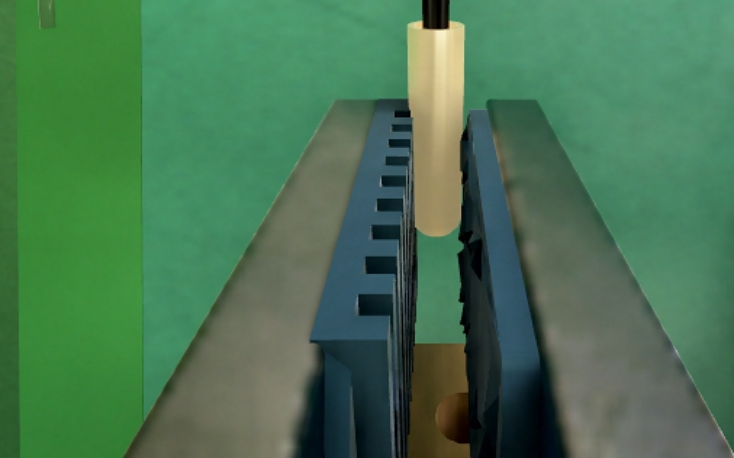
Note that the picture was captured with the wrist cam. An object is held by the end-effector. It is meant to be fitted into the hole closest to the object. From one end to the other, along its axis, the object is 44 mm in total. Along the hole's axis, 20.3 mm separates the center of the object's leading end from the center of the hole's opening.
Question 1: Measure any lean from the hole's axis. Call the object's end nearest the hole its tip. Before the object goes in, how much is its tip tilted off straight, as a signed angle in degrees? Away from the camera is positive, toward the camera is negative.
-6°
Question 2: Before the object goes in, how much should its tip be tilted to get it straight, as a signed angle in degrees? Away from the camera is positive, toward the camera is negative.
+6°
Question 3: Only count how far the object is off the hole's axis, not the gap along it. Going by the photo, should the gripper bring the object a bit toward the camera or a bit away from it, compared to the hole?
A bit toward the camera, 9 mm.
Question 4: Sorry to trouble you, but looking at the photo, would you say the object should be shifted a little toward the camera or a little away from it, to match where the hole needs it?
toward
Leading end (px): (436, 228)
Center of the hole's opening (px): (465, 417)
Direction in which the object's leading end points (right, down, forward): [-0.01, 0.93, 0.38]
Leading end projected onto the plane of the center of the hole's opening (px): (434, 359)
